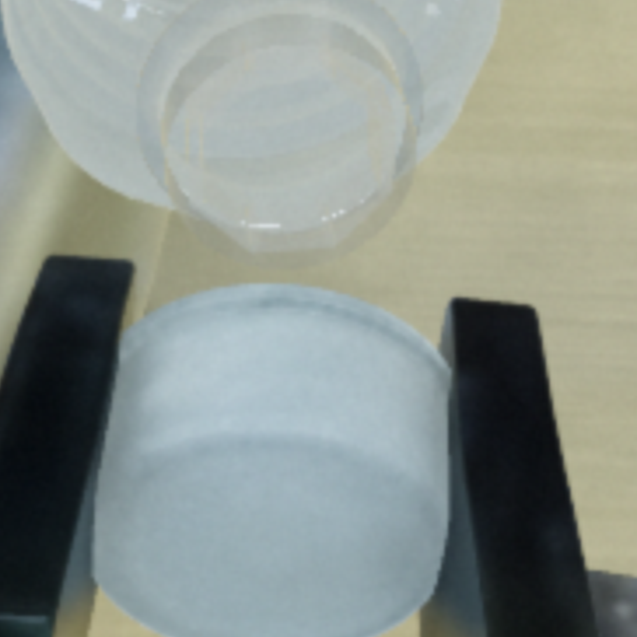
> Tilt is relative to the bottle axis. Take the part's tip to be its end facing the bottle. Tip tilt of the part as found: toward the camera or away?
As found, the tip is tilted 11° toward the camera.

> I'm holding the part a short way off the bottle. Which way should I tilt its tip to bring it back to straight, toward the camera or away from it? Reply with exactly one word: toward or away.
away

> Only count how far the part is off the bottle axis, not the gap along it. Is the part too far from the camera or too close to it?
Too far from the camera, by 1 mm.

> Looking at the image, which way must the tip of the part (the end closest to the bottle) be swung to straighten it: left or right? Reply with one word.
left

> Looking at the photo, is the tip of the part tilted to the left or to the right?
To the right.

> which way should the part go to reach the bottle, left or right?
right

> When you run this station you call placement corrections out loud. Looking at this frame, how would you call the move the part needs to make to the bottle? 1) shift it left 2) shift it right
2
